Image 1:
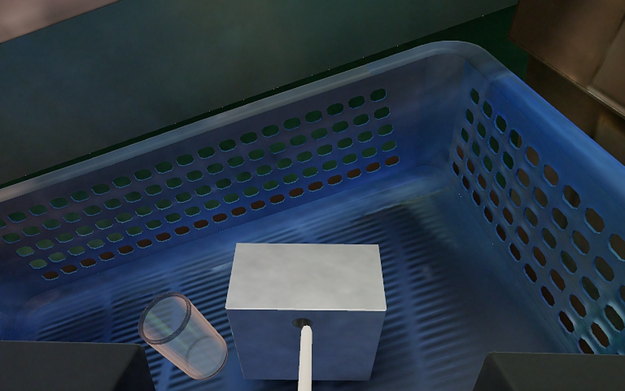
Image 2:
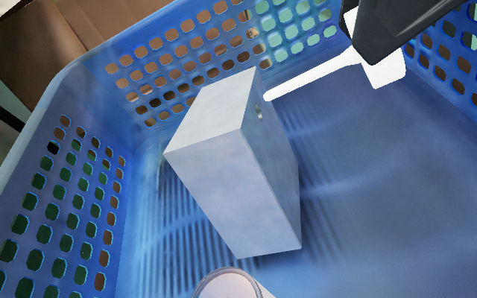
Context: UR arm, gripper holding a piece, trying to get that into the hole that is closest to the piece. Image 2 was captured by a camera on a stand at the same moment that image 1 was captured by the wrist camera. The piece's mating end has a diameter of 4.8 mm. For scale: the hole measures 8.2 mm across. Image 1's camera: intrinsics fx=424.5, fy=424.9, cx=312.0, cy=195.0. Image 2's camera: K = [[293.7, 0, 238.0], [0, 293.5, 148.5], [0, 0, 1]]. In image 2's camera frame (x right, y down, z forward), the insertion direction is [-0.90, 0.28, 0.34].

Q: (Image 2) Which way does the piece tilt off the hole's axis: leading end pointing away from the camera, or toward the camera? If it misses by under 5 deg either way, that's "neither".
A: neither
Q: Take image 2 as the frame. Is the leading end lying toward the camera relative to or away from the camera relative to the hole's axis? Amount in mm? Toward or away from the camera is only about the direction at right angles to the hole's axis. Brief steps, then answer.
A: Image 2: leading end at (264, 98), hole at (258, 112)
Image 1: leading end at (306, 327), hole at (302, 323)
Let g be the gap along the axis, d the offset away from image 2's camera, and s the offset downward in image 2
s ≈ -5.6 mm
In image 2 it looks 4.8 mm out along the axis: 0.97 g + 0.25 d = 4.8
In image 1 it looks 1.9 mm across the axis (right is positive): 0.93 d - 0.37 s = 1.9
Solving: g = 5.0 mm, d = -0.2 mm
=> Toward, 0.2 mm
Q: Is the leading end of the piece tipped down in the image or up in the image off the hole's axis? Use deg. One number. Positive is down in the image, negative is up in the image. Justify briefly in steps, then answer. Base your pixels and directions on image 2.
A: Leading end at (264, 98)
30 mm back along its center line: (324, 69)
If it were straight, that would be at (327, 75)
The difference has a component of 6.8 px up in the image
At about 2.28 px/mm, that's 6.8 / 2.28 = 3.0 mm
Its back end leans asin(3.0 / 30) = 6° that way, so its leading end points down in the image
=> 6
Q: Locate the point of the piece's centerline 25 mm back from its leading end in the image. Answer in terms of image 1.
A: (304, 383)
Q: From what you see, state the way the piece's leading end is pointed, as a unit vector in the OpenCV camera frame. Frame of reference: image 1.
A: [0.02, -0.62, 0.79]
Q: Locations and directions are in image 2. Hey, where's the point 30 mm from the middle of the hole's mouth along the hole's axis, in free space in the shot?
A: (319, 91)
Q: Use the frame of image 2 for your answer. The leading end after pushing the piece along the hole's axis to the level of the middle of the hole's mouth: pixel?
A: (255, 101)
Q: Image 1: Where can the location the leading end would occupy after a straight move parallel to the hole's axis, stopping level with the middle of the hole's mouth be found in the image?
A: (306, 317)
